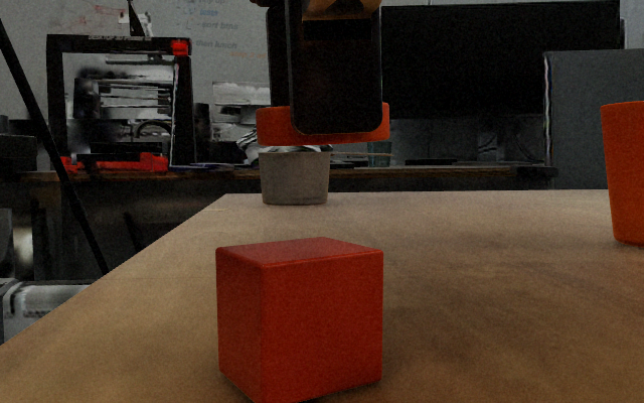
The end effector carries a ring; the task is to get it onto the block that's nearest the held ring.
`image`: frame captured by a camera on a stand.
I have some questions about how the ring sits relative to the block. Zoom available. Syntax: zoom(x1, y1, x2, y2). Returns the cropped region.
zoom(180, 60, 510, 390)
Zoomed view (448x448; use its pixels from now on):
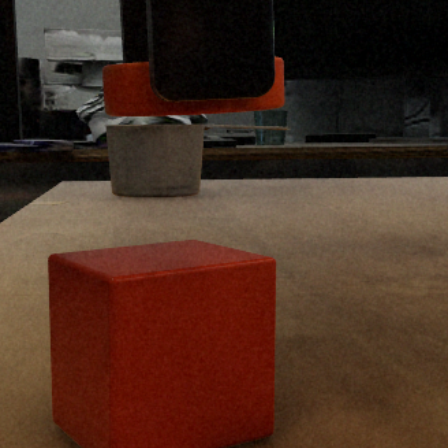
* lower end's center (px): (194, 111)
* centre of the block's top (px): (159, 254)
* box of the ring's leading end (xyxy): [105, 105, 284, 116]
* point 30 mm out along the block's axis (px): (157, 87)
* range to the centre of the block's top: 14.3 cm
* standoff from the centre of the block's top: 26.3 mm
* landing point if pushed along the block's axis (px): (195, 237)
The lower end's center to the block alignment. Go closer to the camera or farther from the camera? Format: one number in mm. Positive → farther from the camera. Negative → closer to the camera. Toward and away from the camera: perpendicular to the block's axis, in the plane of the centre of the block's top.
-21.5
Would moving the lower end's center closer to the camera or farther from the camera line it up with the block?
closer
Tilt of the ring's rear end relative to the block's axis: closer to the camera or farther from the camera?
closer
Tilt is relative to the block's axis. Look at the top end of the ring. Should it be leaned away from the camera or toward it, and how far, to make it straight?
Away from the camera, 3 degrees
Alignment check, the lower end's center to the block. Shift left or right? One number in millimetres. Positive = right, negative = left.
-7.1
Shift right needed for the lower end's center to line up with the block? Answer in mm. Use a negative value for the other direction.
-7.1
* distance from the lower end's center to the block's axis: 22.6 mm
